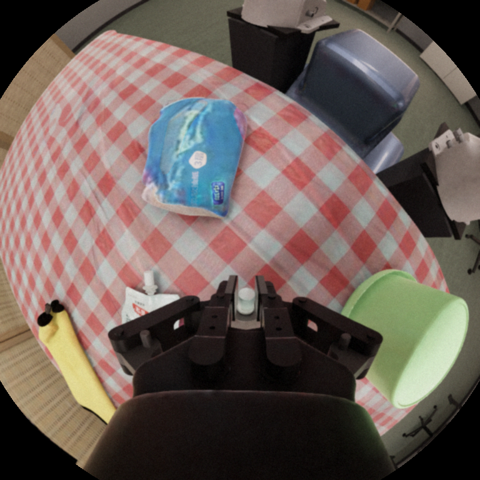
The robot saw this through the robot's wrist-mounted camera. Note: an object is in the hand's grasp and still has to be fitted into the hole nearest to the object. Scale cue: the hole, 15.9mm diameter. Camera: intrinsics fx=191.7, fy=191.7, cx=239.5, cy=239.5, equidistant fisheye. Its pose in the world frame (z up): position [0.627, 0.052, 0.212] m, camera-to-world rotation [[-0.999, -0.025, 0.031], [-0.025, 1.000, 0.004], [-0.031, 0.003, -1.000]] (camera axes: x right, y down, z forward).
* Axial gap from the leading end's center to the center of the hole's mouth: 1.0 mm
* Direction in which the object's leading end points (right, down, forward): [-0.03, 0.84, 0.54]
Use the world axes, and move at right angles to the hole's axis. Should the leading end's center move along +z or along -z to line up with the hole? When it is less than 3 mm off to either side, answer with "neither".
neither
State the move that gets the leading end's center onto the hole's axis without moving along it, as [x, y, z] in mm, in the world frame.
[-0.3, 0.3, 0.5]
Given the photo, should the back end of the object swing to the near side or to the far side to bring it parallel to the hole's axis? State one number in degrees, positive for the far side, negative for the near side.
+7
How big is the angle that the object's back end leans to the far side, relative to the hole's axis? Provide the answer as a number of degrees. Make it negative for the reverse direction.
-7
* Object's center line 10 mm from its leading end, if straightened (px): (245,299)
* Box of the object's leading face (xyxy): [237, 301, 254, 314]
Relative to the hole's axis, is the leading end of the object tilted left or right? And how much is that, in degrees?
Left, 1 degree
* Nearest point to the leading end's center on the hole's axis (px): (245,308)
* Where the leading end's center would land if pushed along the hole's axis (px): (245,308)
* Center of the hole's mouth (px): (245,309)
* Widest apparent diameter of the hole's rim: 18 px
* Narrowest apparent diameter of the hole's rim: 13 px
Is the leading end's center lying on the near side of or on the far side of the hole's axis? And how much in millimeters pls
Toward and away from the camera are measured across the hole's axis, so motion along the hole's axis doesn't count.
Far side, 0.6 mm
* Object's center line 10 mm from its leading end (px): (246,300)
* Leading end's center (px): (245,307)
